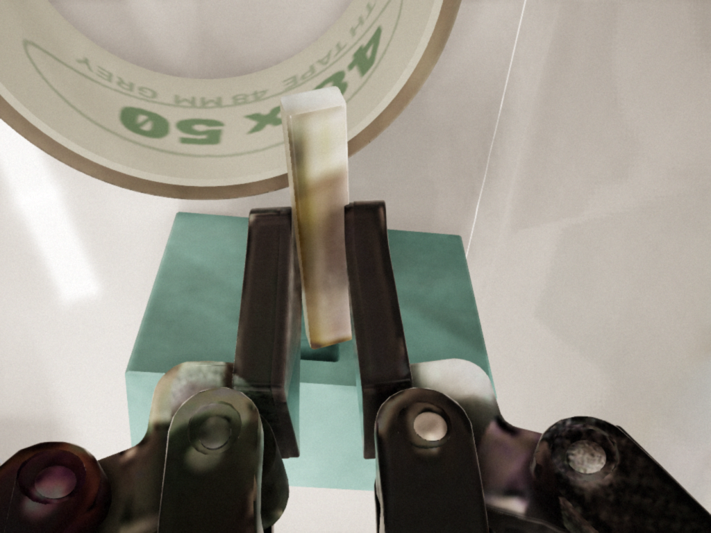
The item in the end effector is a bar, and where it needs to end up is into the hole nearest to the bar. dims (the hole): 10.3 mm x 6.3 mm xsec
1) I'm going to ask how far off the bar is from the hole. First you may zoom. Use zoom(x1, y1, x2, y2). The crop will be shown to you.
zoom(200, 200, 430, 430)
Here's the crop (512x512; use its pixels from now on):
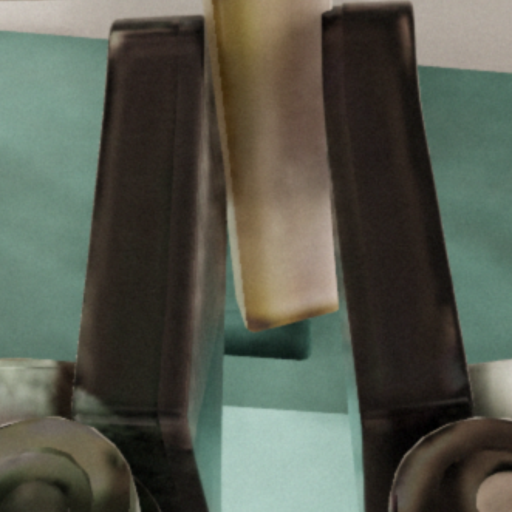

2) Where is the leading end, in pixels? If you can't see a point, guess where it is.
[289, 302]

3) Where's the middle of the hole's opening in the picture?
[256, 334]

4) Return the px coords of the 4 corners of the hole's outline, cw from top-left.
[203, 308], [311, 316], [311, 361], [199, 353]

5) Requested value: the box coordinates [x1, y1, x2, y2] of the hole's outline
[199, 308, 311, 361]

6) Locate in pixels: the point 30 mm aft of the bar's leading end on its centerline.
[272, 81]

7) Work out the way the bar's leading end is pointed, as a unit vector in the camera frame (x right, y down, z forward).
[0.02, 0.64, 0.77]

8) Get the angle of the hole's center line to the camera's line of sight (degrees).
48°

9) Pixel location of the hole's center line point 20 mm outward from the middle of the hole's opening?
[274, 165]

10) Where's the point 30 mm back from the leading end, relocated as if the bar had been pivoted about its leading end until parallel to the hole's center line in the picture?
[322, 23]

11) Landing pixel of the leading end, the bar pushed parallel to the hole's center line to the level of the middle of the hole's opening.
[282, 356]

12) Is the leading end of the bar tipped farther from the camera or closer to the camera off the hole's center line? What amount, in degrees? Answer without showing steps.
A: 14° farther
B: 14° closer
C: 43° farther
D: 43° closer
A

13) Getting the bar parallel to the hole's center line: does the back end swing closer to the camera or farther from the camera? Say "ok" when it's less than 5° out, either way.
Farther

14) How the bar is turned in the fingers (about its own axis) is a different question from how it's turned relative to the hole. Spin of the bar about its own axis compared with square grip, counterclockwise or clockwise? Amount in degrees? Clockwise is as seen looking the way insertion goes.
Counterclockwise, 15°

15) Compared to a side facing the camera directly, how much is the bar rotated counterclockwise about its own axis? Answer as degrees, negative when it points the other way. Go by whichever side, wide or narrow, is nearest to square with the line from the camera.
+12

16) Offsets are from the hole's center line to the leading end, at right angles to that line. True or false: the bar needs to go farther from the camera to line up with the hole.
True

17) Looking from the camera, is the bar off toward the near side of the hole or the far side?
Near side

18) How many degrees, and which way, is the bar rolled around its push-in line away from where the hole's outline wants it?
17° counterclockwise.

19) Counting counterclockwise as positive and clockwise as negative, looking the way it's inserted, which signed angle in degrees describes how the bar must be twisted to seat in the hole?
-17°
